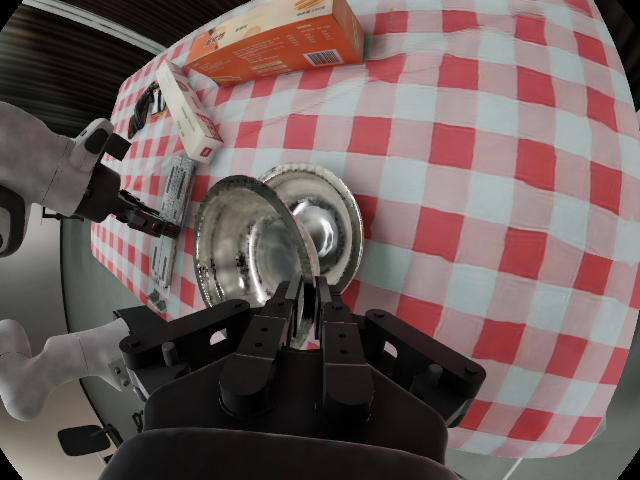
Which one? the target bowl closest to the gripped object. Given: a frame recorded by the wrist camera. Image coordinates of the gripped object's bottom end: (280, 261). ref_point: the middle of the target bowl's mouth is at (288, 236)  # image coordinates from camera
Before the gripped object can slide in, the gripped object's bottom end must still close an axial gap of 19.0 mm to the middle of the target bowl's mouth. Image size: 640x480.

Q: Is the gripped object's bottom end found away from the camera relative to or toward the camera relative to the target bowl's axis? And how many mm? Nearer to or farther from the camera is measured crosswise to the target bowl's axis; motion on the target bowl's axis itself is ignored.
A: 3.3 mm toward
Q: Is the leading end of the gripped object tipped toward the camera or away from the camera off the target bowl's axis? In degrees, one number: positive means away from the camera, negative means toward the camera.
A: -9.5
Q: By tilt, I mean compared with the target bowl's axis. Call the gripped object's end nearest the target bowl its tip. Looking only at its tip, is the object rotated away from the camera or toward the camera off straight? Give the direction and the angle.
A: Toward the camera, 9.5°
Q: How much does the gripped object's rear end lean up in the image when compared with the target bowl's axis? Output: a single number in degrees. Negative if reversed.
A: -6.5
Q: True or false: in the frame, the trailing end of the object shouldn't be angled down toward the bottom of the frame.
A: True
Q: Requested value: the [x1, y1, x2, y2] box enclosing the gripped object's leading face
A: [252, 217, 316, 304]
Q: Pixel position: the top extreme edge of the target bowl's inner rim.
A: (285, 169)
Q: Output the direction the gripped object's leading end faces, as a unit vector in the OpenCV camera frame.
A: [0.58, -0.13, 0.80]
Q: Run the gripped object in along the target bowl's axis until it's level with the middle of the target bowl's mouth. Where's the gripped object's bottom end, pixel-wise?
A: (293, 260)
